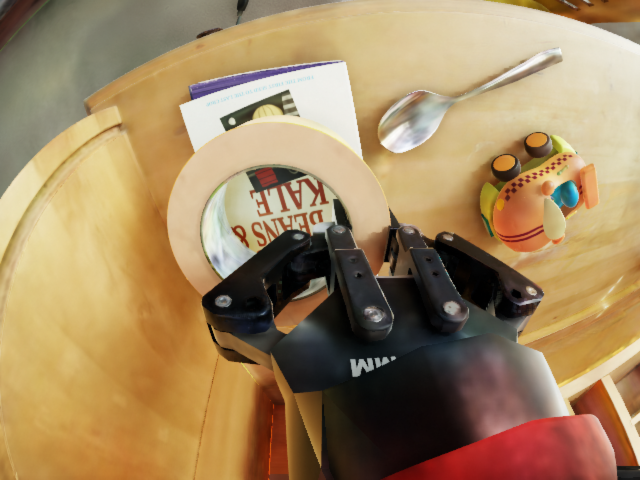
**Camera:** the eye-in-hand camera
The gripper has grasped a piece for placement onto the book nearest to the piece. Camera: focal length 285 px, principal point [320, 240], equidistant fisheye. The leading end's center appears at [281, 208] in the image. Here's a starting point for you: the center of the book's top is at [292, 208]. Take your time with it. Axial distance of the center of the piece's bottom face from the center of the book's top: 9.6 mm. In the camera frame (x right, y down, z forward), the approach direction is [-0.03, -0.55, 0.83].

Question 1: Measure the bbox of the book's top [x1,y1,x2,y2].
[177, 59, 379, 307]
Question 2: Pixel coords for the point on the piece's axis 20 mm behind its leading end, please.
[278, 220]
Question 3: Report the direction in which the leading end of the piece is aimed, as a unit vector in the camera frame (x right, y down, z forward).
[-0.04, -0.47, 0.88]
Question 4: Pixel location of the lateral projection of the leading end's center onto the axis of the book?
[291, 214]
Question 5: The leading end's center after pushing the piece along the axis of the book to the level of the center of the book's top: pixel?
[282, 201]
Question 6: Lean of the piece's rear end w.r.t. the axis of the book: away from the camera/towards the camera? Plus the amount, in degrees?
5° towards
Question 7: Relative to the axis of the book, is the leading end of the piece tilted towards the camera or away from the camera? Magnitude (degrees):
5° away
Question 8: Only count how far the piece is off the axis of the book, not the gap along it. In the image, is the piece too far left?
Yes
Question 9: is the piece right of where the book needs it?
no
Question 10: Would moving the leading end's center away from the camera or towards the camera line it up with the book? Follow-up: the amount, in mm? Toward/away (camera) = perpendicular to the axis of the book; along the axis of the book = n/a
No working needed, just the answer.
3.6 mm away
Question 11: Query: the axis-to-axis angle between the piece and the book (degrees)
5
